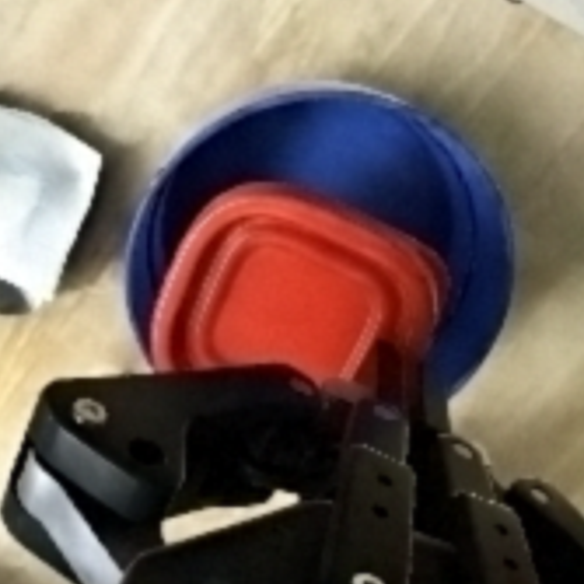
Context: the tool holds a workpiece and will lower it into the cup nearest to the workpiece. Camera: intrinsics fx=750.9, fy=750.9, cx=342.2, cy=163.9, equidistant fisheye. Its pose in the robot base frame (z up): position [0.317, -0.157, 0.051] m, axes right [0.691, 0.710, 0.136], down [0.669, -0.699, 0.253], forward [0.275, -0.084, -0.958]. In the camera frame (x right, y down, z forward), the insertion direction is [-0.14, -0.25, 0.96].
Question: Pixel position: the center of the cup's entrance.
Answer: (325, 289)
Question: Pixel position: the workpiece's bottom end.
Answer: (299, 317)
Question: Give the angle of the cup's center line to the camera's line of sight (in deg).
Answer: 25°
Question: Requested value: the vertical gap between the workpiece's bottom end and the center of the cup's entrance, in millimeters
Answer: 7.6 mm
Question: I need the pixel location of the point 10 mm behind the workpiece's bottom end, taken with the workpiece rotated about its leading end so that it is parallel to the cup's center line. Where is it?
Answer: (303, 335)
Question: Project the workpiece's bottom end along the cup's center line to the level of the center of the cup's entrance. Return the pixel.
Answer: (297, 304)
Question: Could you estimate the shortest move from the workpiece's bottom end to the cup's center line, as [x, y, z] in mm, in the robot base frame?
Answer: [2.3, 8.2, 0.0]
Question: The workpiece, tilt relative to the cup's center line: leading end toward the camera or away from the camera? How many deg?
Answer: Away, 6°
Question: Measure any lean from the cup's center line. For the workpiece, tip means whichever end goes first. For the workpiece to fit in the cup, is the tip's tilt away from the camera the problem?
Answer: Yes
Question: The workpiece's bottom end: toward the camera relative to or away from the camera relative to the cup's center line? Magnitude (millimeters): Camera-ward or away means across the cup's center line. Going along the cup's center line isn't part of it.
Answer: Away, 2.6 mm
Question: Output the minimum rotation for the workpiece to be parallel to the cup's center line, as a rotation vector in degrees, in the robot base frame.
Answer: [-5, 11, 0]
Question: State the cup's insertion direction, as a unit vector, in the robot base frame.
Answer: [0.00, 0.00, -1.00]
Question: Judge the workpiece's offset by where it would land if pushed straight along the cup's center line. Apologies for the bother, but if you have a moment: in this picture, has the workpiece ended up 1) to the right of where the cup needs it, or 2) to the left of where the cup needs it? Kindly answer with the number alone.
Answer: 2
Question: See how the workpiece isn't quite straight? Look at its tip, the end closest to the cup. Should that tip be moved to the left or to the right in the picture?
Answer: Left
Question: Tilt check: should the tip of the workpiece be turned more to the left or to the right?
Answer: left
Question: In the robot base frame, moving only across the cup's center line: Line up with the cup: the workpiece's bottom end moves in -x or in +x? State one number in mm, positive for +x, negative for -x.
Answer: 2.3
